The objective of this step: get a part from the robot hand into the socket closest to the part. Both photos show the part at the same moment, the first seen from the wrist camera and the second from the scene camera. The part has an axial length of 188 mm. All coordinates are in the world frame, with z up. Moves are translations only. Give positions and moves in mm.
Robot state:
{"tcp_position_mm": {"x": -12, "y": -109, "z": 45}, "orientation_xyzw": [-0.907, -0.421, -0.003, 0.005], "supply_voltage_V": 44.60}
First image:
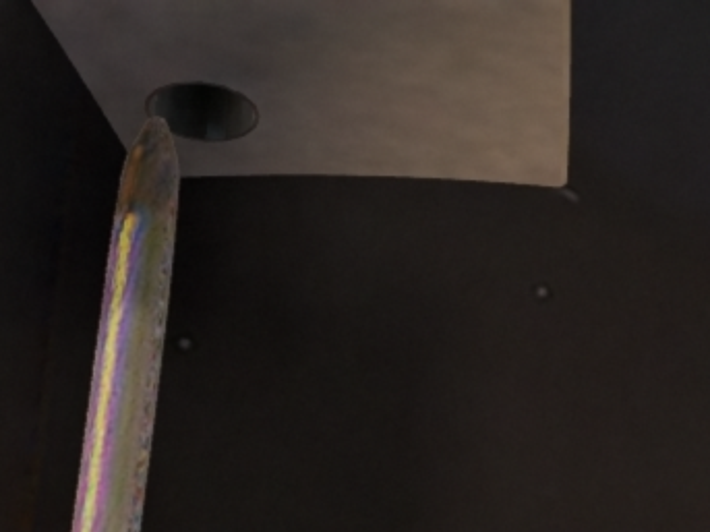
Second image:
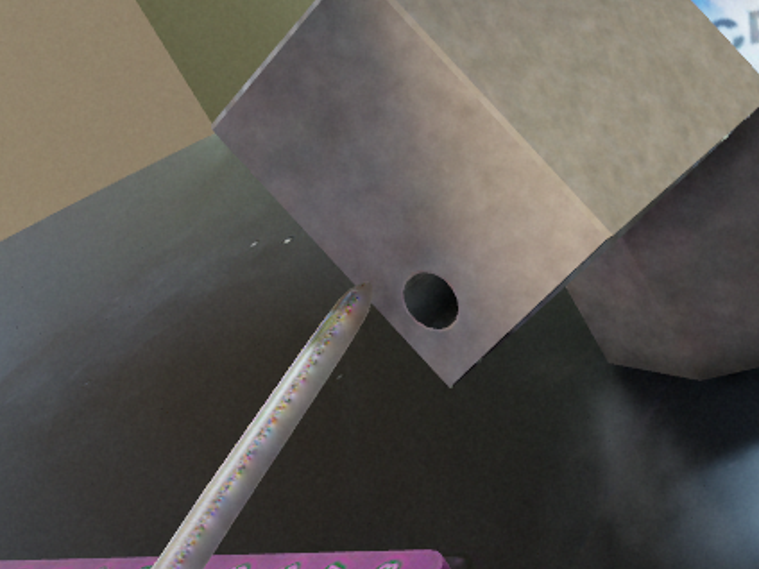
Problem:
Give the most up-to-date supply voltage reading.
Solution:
44.60 V
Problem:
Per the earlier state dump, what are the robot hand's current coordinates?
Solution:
{"x": -12, "y": -109, "z": 45}
